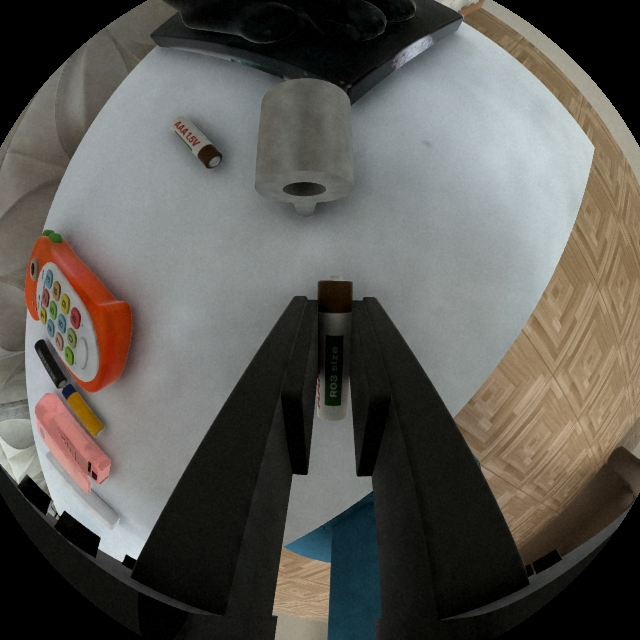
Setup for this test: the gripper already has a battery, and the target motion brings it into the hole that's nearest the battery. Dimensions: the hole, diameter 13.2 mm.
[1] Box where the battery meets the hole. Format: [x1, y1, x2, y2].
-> [160, 60, 510, 410]
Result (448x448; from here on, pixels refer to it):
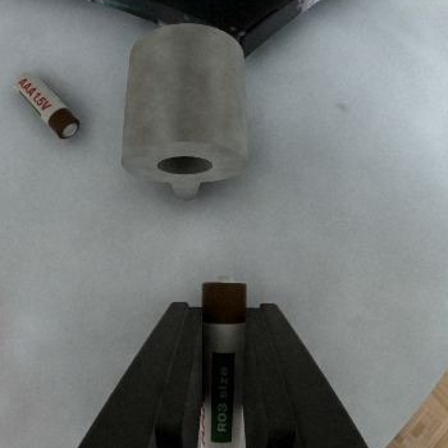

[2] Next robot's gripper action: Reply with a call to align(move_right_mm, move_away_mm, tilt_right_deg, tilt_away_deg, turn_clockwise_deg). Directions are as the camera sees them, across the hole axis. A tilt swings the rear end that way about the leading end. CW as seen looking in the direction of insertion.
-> align(-9.0, 3.5, 1, -1, 0)
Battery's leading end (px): (224, 276)
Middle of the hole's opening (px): (184, 166)
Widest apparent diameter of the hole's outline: 56 px
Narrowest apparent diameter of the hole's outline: 18 px
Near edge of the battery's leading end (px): (225, 276)
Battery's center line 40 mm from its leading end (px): (221, 439)
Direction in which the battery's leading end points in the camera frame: [0.01, -0.98, -0.19]
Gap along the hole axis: 27 mm
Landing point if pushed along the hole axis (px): (223, 161)
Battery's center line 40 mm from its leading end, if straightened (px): (222, 439)
